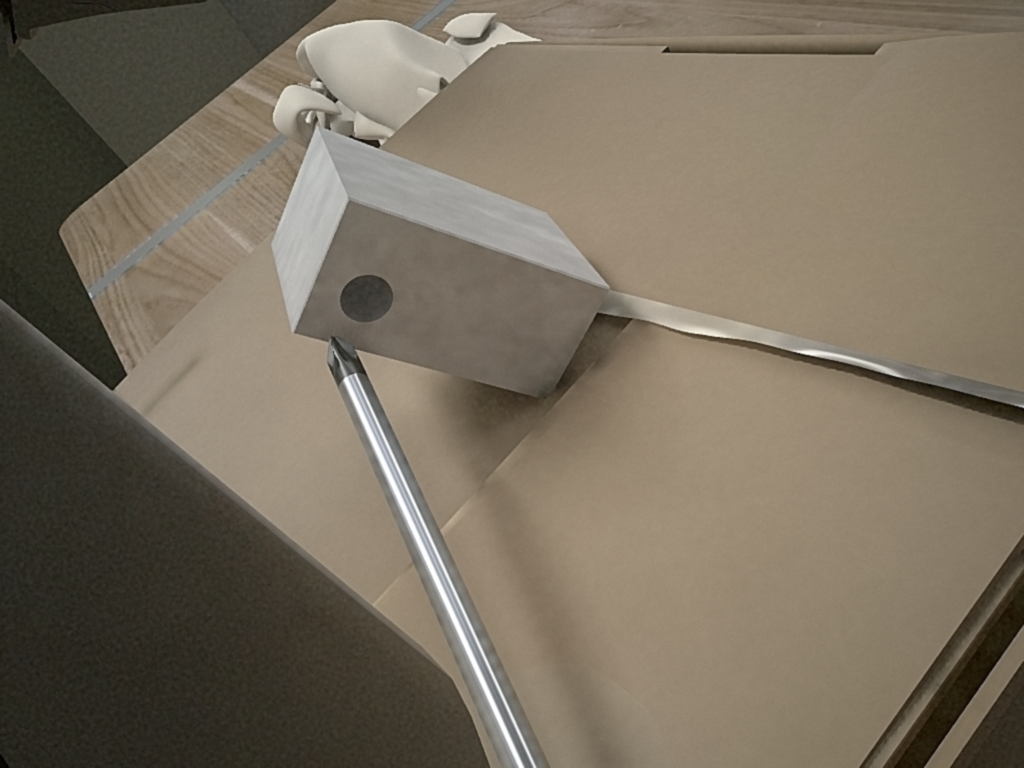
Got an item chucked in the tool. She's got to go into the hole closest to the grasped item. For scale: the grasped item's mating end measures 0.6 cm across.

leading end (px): (333, 338)
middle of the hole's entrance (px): (366, 298)
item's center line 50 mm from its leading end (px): (419, 532)
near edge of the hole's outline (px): (359, 276)
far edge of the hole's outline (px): (374, 320)
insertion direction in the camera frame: [-0.30, -0.54, 0.79]
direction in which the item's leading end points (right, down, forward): [-0.40, -0.66, 0.63]
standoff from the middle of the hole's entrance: 2.6 mm
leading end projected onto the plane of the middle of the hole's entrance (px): (331, 331)
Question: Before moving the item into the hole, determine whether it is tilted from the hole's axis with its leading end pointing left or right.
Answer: left
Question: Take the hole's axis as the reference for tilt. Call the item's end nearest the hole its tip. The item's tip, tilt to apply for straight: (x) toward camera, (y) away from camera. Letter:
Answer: y
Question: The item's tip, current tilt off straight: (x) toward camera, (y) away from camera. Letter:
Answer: x
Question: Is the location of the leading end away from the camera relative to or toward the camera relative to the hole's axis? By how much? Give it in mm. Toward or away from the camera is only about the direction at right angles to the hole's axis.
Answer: away, 4.6 mm
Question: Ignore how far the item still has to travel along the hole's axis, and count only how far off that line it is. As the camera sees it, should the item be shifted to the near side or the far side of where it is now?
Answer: the near side
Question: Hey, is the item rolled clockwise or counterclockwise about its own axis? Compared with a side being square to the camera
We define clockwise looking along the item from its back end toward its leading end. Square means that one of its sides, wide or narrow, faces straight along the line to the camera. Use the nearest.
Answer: clockwise
